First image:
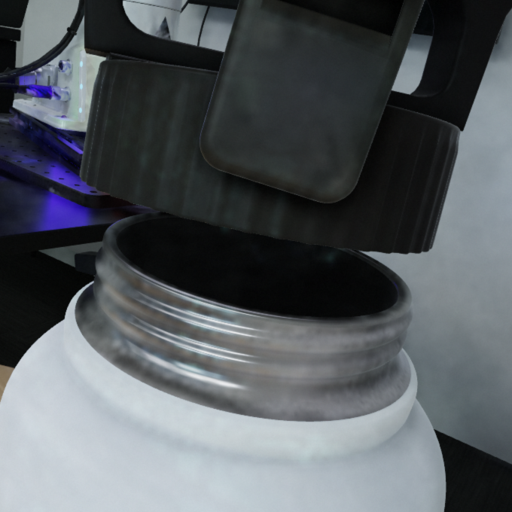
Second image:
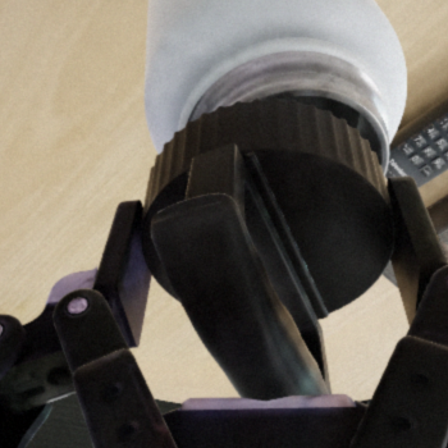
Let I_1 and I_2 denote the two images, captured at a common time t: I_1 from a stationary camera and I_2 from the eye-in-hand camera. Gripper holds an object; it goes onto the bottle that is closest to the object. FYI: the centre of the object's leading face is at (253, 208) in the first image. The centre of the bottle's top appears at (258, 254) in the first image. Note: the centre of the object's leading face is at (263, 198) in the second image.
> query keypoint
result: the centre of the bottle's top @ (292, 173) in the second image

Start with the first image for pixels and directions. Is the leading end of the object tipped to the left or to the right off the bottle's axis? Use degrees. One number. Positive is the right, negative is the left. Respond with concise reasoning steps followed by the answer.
Leading end at (253, 208)
10 mm back along its center line: (264, 158)
If it were straight, that would be at (263, 158)
The difference has a component of 0.2 px to the right
At about 5.14 px/mm, that's 0.2 / 5.14 = 0.0 mm
Its back end leans asin(0.0 / 10) = 0° that way
So: 0
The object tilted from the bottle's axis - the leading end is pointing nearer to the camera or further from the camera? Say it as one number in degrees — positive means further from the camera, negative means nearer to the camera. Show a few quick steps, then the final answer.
If it were straight, the object would be seen about 78° from end-on
It's seen about 84° from end-on
Its back end leans 84 - 78 = 6° further from the camera, so its leading end points nearer to the camera
So: -6
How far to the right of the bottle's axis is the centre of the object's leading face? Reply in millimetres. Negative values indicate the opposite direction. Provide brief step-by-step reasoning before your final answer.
Leading end at (253, 208), bottle at (258, 254)
Gap along the axis ≈ 6.3 mm
Pushed straight on, it lands at (247, 238)
Its miss has a component of 13.6 px to the left
Scale that way ≈ 5.12 px/mm
Offset = 13.6 / 5.12 = 2.7 mm
So: -2.7
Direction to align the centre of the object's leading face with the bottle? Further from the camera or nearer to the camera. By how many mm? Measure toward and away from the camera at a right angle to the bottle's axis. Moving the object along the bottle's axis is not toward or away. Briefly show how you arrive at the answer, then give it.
The first image: leading end at (253, 208), bottle at (258, 254)
The second image: leading end at (263, 198), bottle at (292, 173)
Let g be the gap along the axis, d the offset away from the first image's camera, and s the offset to the right in the first image
s ≈ -2.7 mm
In the first image it looks 8.8 mm out along the axis: 0.96 g + 0.29 d = 8.8
In the second image it looks -10.2 mm across the axis (right is positive): -0.98 d + 0.19 s = -10.2
Solving: g = 6.2 mm, d = 9.9 mm
So: Nearer, 9.9 mm
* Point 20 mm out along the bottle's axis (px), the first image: (280, 147)
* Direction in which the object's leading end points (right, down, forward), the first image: [-0.18, 0.95, 0.25]
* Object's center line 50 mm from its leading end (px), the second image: (269, 341)
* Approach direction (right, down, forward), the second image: [-0.04, -0.66, 0.75]
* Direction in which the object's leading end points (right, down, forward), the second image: [0.06, -0.67, 0.74]
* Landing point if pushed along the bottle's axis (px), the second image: (260, 184)
